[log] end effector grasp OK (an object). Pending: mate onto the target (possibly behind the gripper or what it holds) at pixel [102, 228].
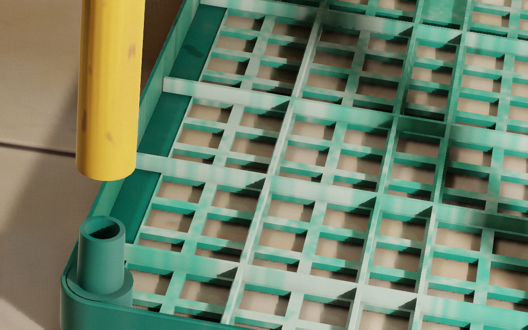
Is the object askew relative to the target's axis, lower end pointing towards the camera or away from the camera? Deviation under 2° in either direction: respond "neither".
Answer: neither
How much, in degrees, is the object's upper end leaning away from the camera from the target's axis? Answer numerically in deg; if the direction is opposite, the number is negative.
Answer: 1
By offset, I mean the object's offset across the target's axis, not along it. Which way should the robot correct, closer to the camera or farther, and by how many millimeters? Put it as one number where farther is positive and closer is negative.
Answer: +10.6 mm
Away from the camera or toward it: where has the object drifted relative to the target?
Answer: Toward it
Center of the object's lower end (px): x=105, y=164
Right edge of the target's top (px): x=125, y=229
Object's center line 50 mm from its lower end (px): x=111, y=30
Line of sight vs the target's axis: 54°
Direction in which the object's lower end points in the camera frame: [-0.09, 0.84, 0.54]
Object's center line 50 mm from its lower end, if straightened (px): x=111, y=31
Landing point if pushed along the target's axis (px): x=101, y=247
